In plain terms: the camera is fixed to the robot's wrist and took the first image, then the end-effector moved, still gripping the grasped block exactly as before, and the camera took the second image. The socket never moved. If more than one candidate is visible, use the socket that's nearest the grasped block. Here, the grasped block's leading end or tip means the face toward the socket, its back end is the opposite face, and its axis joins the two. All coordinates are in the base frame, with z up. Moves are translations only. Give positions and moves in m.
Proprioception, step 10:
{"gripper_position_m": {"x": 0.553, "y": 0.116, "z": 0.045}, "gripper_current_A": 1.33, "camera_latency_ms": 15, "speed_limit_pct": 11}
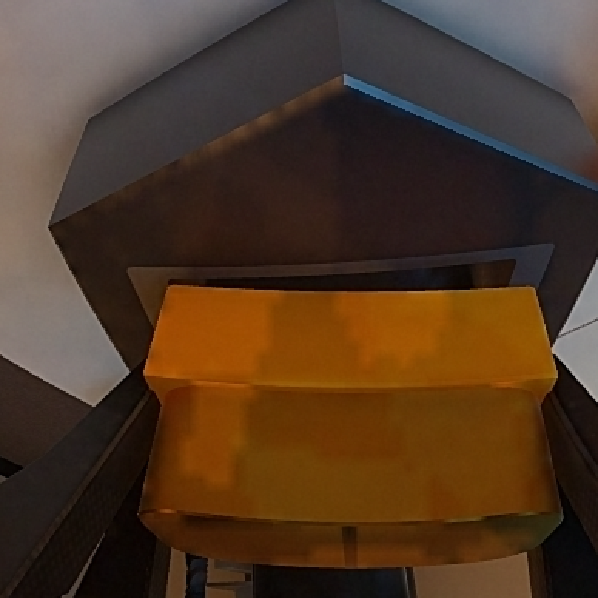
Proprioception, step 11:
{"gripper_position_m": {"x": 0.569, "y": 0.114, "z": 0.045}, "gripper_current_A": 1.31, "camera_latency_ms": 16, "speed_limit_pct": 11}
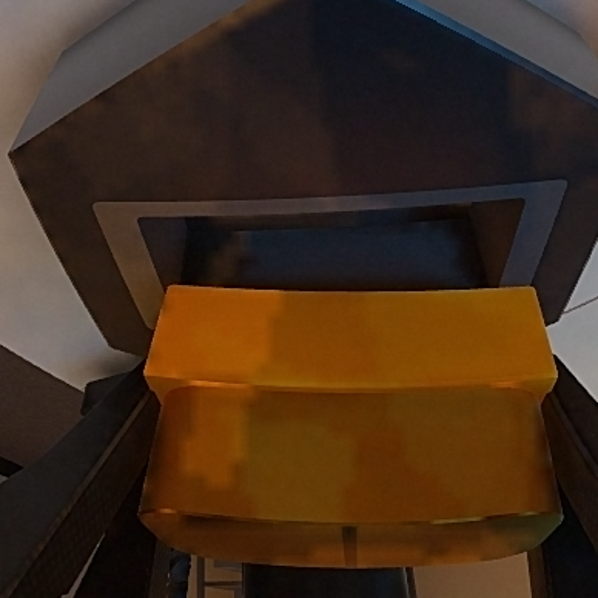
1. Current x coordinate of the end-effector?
0.569 m
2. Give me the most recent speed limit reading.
11%
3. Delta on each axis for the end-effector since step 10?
{"x": 0.016, "y": -0.002, "z": 0.000}
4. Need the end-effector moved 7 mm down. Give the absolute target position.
{"x": 0.569, "y": 0.114, "z": 0.038}
